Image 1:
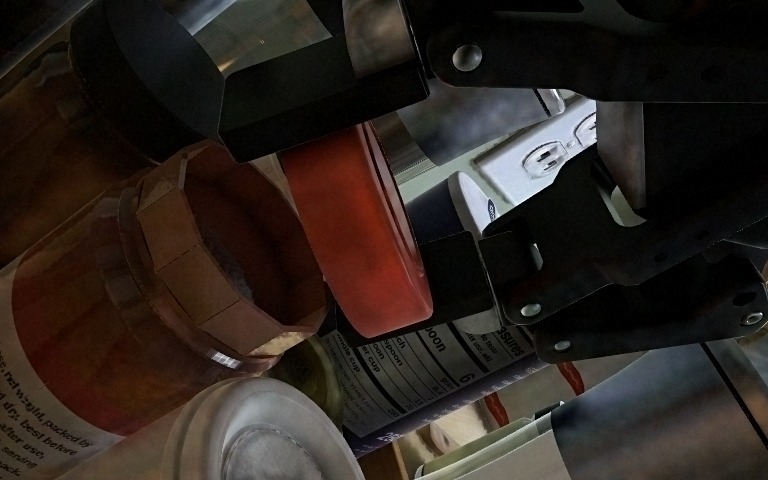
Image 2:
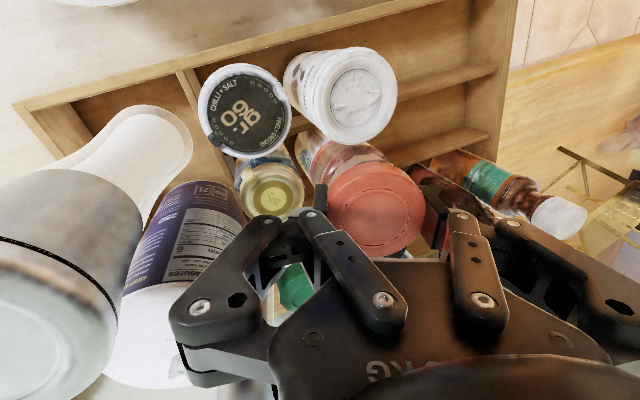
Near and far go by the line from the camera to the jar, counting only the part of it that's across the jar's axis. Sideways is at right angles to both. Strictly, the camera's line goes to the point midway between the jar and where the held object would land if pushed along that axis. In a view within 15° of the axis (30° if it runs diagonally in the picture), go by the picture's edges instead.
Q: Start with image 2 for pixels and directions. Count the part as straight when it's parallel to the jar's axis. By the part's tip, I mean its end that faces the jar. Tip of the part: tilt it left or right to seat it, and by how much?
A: Left by 11°

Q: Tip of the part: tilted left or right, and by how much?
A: Right by 11°

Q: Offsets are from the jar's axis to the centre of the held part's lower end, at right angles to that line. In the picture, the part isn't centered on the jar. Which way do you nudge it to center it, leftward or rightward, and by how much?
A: Rightward, 3 mm

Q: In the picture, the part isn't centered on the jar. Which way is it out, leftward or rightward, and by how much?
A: Leftward, 3 mm

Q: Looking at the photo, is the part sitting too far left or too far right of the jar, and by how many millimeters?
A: Too far left, 3 mm

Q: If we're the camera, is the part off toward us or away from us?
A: toward us

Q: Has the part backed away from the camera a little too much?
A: No
